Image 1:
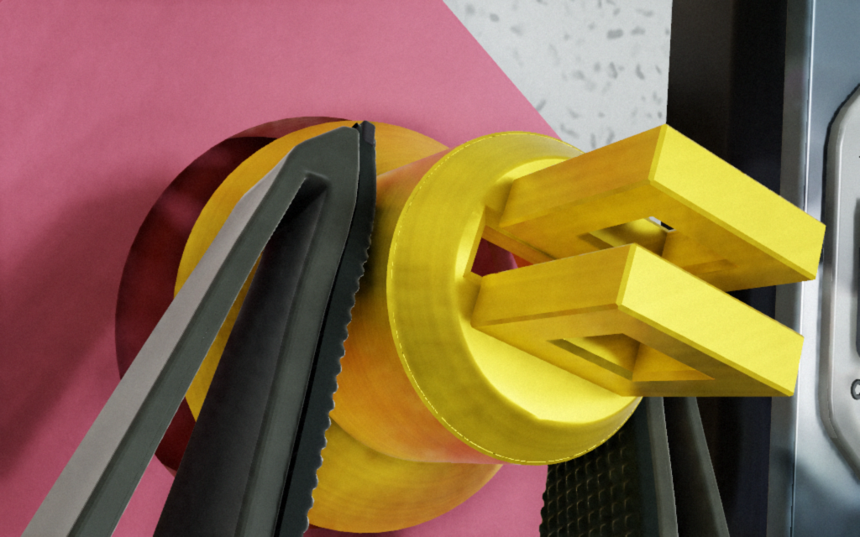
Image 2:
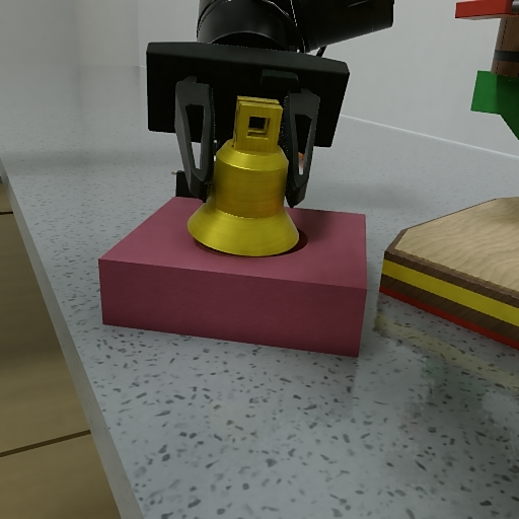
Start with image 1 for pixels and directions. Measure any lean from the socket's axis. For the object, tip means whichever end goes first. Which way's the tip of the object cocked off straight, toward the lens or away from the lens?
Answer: Away
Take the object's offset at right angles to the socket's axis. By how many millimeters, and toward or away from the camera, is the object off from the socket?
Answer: 5.1 mm away from the camera.
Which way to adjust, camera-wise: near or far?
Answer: Near.
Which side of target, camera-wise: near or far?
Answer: Far.
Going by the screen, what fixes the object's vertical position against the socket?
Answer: Bring it lower
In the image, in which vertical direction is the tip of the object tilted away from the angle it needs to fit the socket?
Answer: Down
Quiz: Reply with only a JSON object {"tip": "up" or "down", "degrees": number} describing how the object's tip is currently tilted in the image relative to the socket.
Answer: {"tip": "down", "degrees": 8}
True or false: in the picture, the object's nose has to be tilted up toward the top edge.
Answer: True
